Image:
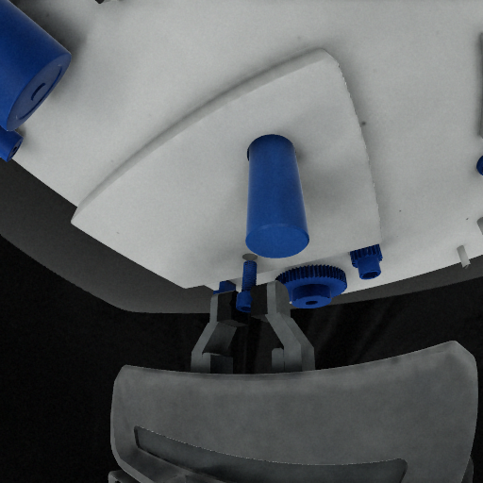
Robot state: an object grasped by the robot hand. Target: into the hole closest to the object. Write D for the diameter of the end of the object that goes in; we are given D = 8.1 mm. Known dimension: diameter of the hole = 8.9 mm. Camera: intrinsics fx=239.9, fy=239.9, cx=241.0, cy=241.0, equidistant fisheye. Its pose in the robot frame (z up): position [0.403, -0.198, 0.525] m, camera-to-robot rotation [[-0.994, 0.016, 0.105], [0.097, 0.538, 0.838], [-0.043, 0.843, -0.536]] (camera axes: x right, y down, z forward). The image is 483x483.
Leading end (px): (250, 263)
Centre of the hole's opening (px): (249, 257)
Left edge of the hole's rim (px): (242, 257)
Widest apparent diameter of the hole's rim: 15 px
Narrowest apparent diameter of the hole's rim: 7 px
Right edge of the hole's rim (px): (257, 257)
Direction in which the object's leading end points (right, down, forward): [0.07, -0.82, 0.57]
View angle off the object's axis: 60°
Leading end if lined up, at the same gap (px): (249, 261)
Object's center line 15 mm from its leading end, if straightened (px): (249, 287)

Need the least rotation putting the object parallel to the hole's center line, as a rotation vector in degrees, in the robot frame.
[-3, -1, 0]

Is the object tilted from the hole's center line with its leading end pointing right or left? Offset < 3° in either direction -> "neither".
neither

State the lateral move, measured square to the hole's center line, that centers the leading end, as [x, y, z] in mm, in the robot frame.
[0.1, -3.4, 0.0]

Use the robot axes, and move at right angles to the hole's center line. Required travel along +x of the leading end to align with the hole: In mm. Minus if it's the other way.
0

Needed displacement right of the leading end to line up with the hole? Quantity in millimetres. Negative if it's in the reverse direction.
0

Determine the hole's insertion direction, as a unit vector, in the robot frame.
[0.00, 0.00, -1.00]

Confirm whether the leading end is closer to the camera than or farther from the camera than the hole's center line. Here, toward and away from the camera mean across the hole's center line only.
Farther

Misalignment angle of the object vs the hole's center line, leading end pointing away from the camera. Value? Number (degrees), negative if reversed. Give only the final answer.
3

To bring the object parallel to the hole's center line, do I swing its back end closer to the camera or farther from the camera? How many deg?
3° farther
